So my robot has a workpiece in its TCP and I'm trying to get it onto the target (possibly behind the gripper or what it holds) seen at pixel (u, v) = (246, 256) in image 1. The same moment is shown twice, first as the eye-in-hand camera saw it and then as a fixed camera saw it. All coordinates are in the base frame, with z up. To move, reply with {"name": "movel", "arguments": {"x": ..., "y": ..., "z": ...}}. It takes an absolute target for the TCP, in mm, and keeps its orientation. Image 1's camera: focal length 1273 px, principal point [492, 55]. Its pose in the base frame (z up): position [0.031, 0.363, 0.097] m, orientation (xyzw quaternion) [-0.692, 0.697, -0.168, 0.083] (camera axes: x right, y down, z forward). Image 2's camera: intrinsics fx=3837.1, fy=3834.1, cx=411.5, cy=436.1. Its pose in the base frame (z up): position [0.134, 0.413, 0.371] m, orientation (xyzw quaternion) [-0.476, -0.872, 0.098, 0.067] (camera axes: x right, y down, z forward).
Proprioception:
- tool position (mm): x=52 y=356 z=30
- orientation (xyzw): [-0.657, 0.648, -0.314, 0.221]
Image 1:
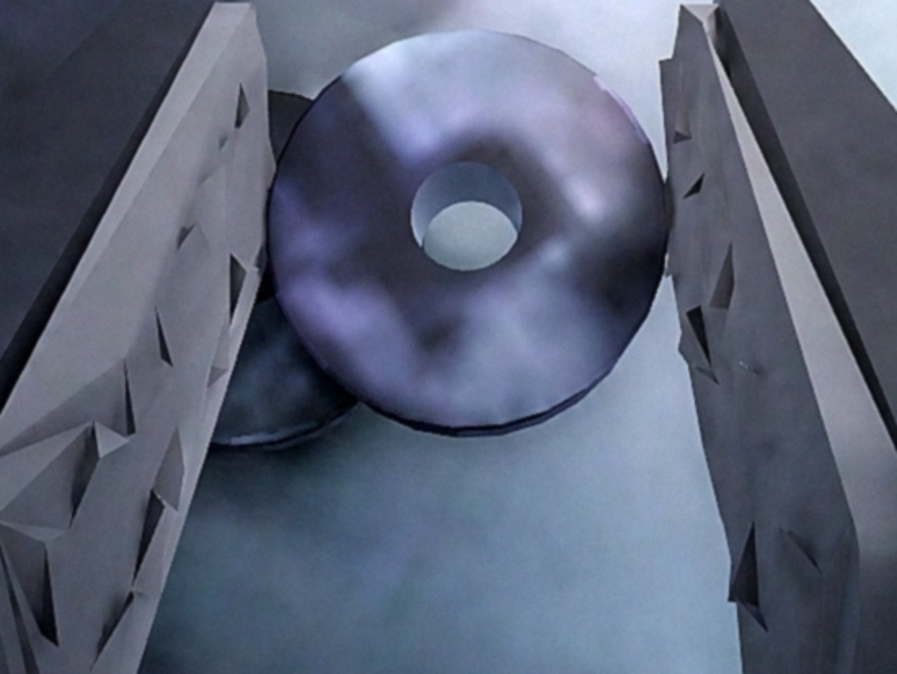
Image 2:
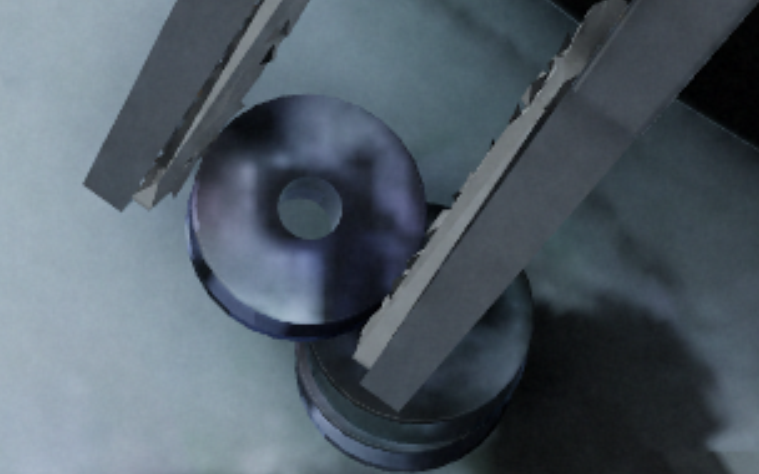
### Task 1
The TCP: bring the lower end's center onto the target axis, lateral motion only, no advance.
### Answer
{"name": "movel", "arguments": {"x": 52, "y": 370, "z": 30}}
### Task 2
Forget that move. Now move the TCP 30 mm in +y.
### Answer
{"name": "movel", "arguments": {"x": 52, "y": 386, "z": 30}}
